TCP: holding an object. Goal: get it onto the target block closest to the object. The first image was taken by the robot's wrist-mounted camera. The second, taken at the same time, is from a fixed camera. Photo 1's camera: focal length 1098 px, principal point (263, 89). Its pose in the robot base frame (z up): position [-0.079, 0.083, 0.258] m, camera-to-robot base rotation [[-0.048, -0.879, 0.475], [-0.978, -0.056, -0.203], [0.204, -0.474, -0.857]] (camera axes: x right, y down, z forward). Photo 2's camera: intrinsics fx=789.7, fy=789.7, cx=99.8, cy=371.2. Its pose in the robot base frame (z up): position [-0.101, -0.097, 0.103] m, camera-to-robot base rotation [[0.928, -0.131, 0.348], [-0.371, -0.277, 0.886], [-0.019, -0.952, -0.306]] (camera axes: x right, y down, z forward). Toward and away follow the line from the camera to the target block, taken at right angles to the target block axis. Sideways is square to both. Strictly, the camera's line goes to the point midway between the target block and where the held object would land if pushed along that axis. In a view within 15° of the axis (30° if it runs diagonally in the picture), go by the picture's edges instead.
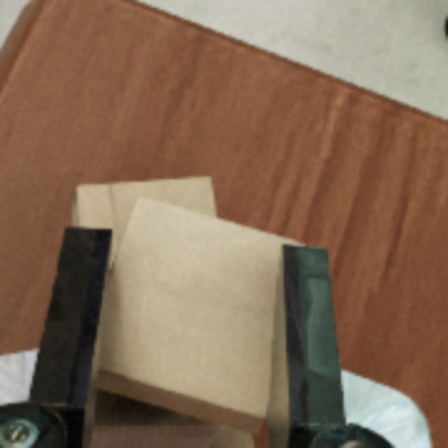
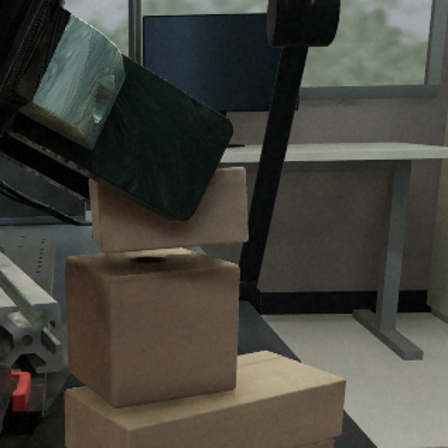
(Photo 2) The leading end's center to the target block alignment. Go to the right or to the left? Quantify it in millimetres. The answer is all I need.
4 mm left
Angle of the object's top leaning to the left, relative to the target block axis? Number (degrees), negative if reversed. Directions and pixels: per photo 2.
3
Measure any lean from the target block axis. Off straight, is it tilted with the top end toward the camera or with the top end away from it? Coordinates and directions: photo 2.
Top away
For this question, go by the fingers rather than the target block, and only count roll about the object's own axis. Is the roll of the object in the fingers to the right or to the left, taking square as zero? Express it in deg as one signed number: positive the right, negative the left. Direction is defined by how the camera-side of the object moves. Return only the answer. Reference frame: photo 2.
-12
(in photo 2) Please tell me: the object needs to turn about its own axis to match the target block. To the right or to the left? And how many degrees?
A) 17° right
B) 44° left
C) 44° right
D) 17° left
A
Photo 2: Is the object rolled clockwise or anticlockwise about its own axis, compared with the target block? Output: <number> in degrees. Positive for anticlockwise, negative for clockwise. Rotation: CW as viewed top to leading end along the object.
-17
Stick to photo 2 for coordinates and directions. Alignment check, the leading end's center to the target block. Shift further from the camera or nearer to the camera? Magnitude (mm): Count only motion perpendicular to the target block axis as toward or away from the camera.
7 mm further
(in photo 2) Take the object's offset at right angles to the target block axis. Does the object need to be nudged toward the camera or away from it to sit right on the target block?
Away from it
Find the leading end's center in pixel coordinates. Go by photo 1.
(193, 325)
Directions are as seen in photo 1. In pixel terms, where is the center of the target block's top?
(142, 333)
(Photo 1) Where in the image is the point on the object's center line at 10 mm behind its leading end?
(196, 308)
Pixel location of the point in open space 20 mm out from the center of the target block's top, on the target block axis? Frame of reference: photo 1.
(156, 296)
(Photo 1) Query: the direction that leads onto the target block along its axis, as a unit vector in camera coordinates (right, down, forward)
[-0.20, 0.47, 0.86]
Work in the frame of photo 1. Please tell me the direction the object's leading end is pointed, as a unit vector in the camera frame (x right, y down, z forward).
[-0.11, 0.46, 0.88]
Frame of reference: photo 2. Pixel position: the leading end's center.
(165, 243)
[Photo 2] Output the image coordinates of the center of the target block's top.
(148, 259)
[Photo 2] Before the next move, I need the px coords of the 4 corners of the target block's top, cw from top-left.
(62, 255), (179, 245), (243, 264), (110, 276)
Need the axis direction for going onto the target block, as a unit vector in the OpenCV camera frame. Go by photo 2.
[0.02, 0.95, 0.31]
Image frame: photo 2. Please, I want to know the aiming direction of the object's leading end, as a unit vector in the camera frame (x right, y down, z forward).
[0.07, 0.97, 0.23]
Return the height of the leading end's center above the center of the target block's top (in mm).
5
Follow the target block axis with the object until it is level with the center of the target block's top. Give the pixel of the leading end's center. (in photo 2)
(164, 265)
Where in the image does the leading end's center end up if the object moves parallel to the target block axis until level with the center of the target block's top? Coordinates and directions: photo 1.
(189, 333)
